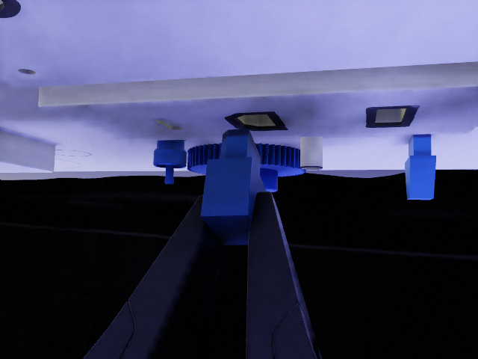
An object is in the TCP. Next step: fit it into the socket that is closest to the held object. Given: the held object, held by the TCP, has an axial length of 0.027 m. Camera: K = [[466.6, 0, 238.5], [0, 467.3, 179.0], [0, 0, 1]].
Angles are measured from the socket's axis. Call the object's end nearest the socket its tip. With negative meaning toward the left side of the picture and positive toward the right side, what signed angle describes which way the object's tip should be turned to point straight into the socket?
-3°
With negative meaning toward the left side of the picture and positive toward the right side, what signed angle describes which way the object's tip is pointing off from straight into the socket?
+3°
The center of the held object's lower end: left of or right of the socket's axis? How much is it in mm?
4 mm left
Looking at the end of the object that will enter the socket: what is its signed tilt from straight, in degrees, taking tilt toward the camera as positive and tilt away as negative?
-22°
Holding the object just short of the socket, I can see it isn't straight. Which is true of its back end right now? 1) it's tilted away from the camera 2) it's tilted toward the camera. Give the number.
2
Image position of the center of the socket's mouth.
(256, 122)
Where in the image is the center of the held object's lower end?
(241, 145)
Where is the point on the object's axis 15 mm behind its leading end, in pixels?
(237, 191)
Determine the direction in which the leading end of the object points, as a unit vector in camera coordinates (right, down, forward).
[0.07, -0.89, 0.46]
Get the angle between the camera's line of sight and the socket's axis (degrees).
77
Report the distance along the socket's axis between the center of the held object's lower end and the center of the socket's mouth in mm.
7 mm
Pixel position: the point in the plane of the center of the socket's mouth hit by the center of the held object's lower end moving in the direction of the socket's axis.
(242, 122)
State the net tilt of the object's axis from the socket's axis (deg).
22
